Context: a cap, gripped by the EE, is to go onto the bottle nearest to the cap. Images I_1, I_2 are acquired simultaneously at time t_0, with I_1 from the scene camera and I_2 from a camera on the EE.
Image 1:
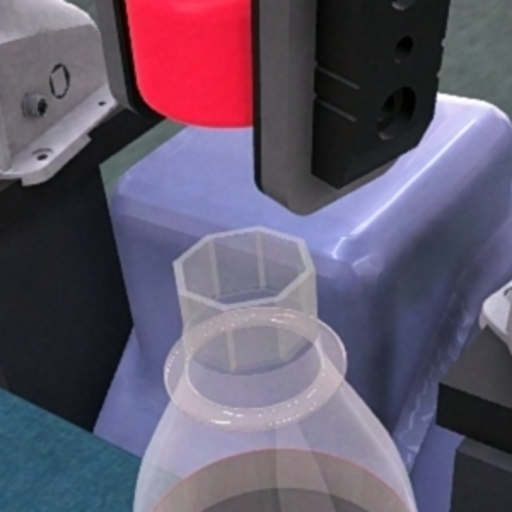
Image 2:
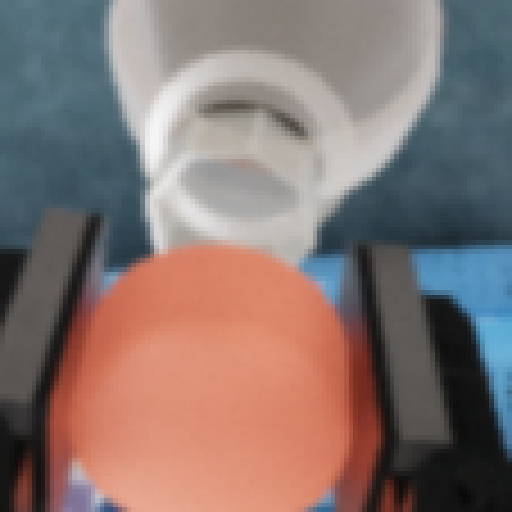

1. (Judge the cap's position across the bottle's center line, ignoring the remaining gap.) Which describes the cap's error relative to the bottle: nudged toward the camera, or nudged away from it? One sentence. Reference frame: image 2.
It's nudged toward the camera.

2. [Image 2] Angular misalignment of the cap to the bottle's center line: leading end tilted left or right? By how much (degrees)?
4 degrees left

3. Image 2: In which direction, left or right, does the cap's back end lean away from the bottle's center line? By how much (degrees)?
4 degrees right

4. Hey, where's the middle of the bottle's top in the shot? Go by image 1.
(242, 265)

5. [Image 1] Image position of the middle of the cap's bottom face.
(241, 80)

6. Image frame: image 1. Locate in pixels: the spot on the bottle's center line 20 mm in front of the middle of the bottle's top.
(230, 156)

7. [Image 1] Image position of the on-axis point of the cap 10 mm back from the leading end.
(237, 9)

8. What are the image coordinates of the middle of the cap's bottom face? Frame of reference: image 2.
(217, 348)

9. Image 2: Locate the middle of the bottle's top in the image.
(230, 223)

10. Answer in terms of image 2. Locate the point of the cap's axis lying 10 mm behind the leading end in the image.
(212, 403)

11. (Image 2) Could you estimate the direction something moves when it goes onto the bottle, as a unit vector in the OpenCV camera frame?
[0.08, -0.57, 0.82]

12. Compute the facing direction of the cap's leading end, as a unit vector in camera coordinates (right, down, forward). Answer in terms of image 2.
[0.02, -0.57, 0.82]

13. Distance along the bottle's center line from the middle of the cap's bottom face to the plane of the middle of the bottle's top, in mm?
31.5 mm

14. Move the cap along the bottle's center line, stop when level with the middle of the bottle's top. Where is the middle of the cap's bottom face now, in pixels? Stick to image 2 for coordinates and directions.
(244, 211)

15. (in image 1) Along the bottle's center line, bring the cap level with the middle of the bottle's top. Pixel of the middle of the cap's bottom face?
(258, 263)

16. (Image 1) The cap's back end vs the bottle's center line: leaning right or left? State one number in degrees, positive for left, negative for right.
-2

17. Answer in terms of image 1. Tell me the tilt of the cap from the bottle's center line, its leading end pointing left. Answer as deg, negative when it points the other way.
2
